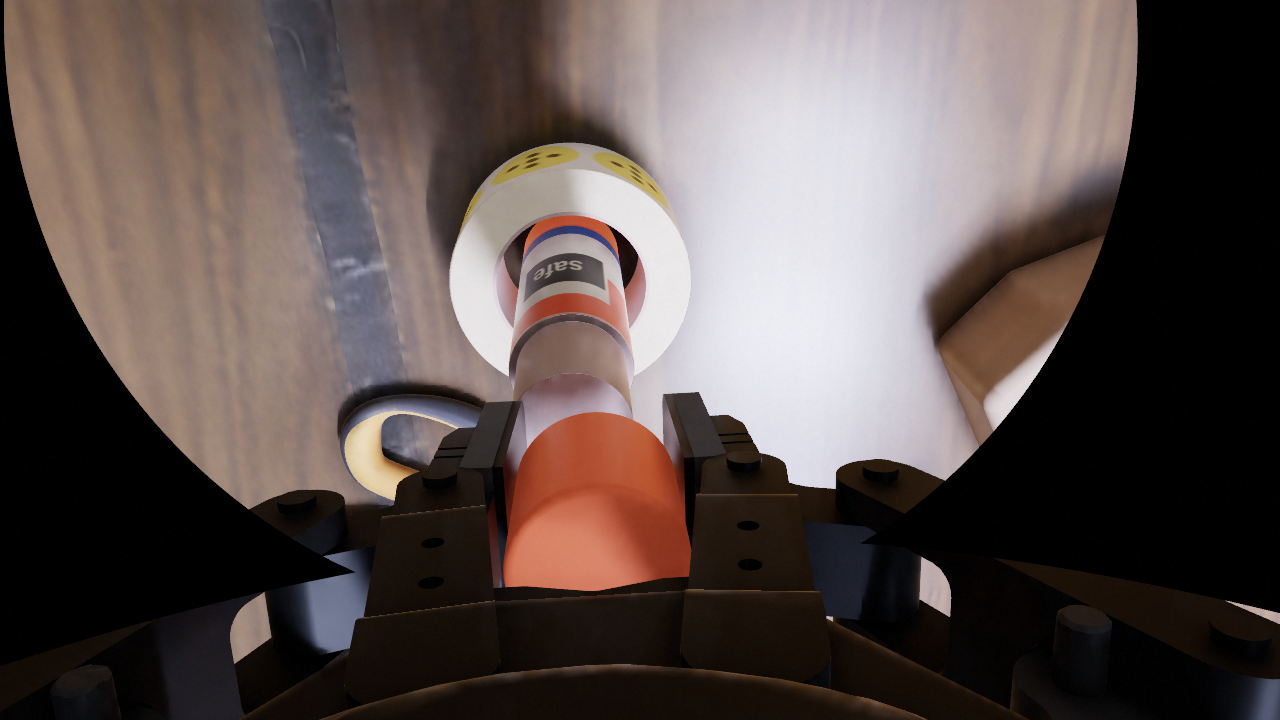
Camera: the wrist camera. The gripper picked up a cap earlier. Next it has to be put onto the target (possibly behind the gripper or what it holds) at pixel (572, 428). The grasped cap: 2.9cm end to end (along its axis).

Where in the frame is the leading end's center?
(596, 486)
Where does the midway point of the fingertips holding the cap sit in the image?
(595, 458)
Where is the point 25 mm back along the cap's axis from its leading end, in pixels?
(598, 561)
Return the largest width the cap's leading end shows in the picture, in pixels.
159 px
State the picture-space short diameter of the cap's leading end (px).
145 px
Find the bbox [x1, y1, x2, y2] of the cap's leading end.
[516, 411, 675, 557]
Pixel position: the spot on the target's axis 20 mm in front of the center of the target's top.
(572, 487)
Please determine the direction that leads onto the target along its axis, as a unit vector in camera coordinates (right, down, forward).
[-0.07, -0.45, 0.89]
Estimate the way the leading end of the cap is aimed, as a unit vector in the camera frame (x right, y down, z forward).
[-0.06, -0.29, 0.95]
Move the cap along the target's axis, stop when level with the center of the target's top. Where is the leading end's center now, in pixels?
(593, 418)
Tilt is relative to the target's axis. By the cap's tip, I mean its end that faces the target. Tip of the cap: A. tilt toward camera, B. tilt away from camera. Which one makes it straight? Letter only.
A
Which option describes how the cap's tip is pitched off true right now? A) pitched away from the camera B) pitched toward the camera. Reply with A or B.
A
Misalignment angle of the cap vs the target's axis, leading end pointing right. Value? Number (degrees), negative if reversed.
+1
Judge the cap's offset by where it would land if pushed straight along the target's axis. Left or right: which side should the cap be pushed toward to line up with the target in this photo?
left
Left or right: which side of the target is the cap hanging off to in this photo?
right
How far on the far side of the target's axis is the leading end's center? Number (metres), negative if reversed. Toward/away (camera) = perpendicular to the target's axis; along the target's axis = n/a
-0.002
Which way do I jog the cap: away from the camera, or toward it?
away
